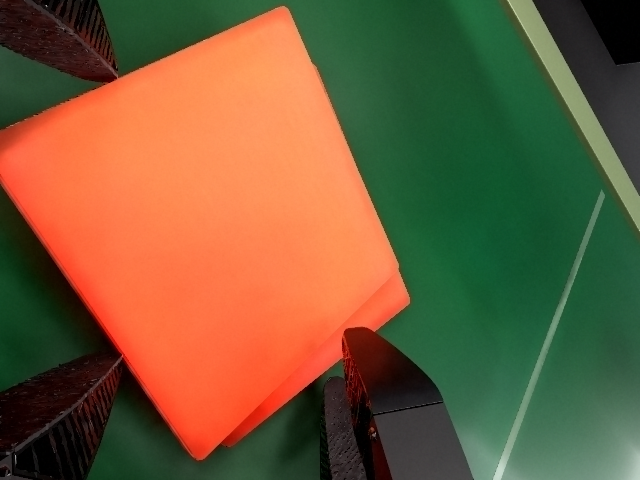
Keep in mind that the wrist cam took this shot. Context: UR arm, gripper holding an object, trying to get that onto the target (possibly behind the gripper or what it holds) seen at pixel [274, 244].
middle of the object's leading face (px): [230, 223]
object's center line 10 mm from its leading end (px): [242, 224]
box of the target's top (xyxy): [56, 61, 412, 462]
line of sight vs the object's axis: 29°
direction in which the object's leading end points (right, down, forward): [-0.62, -0.06, 0.78]
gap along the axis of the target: 11 mm
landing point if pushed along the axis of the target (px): [219, 225]

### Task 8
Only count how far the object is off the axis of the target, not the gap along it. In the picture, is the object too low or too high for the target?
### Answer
It's too high in the picture.

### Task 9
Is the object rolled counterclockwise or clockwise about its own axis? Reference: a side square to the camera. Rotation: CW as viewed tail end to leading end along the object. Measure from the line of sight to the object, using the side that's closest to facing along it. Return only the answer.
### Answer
counterclockwise

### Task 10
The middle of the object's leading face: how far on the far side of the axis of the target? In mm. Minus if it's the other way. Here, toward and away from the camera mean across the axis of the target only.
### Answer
-27

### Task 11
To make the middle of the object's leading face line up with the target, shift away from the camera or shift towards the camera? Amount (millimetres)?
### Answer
away, 27 mm

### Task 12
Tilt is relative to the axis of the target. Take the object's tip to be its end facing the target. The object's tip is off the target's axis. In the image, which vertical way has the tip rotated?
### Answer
Up

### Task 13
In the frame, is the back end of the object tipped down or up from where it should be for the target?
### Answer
down

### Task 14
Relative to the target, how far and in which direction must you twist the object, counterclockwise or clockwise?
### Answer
Twist it 7° clockwise.

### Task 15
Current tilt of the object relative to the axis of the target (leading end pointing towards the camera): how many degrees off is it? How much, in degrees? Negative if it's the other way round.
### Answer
1
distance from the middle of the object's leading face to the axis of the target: 29 mm
